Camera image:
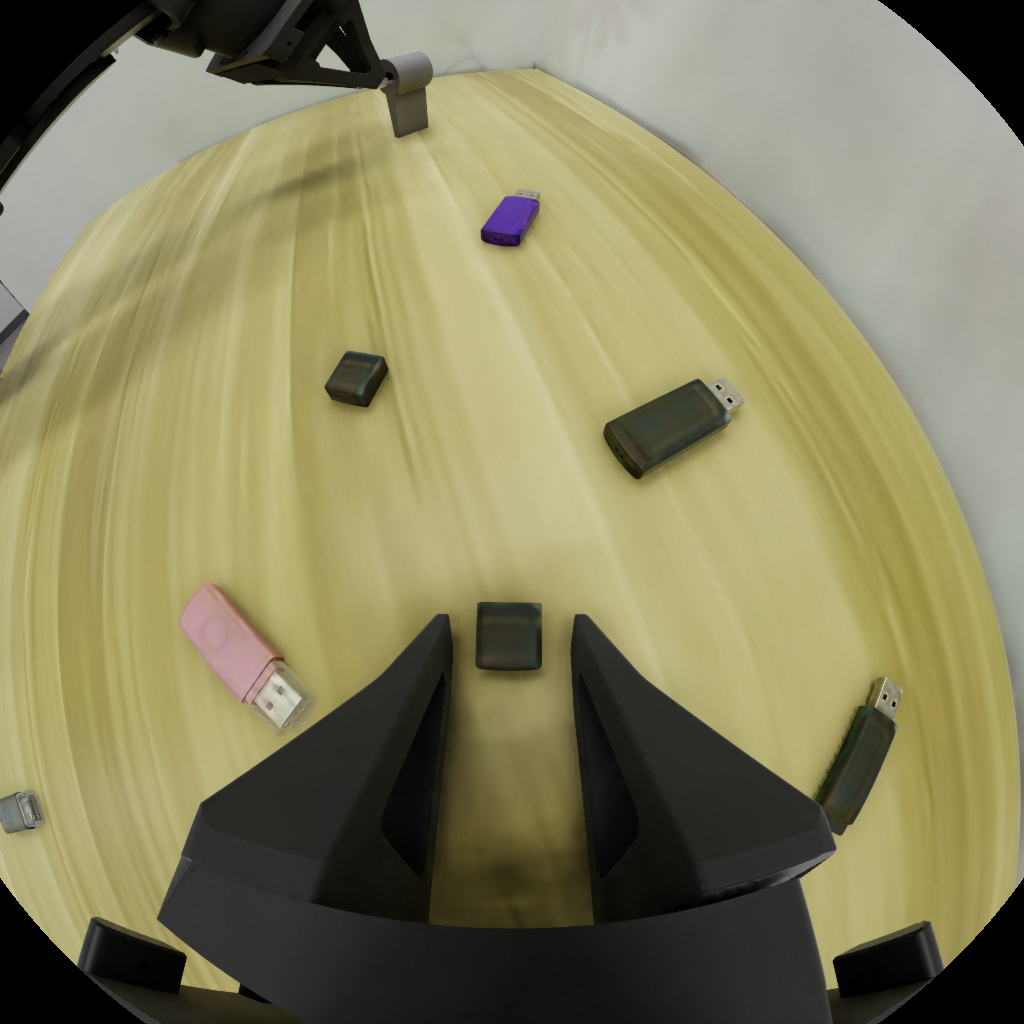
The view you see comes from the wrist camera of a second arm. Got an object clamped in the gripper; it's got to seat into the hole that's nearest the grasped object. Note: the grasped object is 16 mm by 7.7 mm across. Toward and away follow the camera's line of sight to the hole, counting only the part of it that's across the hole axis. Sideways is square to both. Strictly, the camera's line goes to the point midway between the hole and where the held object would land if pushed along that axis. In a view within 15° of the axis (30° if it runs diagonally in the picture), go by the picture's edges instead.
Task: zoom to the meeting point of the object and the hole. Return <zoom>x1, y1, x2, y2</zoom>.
<zoom>330, 30, 430, 130</zoom>
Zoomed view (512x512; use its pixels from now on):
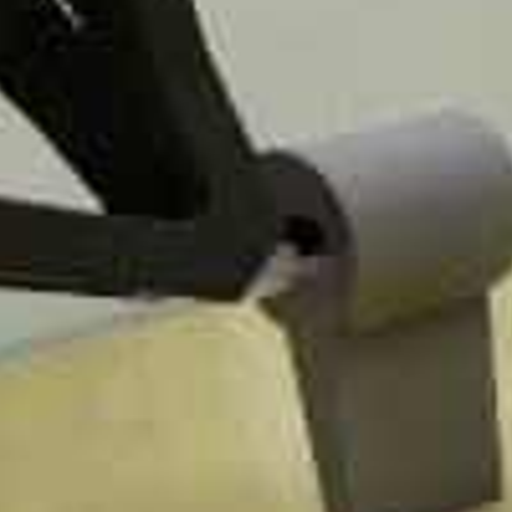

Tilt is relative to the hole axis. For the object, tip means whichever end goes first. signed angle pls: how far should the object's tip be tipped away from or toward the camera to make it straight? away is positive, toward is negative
-8°

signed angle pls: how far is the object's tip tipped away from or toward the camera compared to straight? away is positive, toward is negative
+8°

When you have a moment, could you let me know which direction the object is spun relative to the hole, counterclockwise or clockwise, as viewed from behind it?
Counterclockwise

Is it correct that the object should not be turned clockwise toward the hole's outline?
No

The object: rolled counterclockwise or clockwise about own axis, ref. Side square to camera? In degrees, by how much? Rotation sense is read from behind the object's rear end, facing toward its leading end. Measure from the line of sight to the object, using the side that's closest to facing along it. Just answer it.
Counterclockwise, 12 degrees

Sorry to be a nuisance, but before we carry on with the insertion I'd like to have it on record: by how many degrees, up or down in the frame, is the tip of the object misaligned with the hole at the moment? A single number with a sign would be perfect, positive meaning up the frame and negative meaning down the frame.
-14°

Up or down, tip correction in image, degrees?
Up 14°

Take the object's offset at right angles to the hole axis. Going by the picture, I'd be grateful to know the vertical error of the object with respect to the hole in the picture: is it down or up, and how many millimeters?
Down, 3.3 mm

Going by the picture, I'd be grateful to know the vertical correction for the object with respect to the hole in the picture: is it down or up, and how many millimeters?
Up, 3.3 mm

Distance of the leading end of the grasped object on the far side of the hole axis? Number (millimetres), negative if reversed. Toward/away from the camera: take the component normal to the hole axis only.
1.6

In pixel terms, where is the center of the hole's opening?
(290, 244)

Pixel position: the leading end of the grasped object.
(266, 273)

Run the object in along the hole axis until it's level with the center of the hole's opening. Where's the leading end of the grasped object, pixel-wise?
(290, 266)
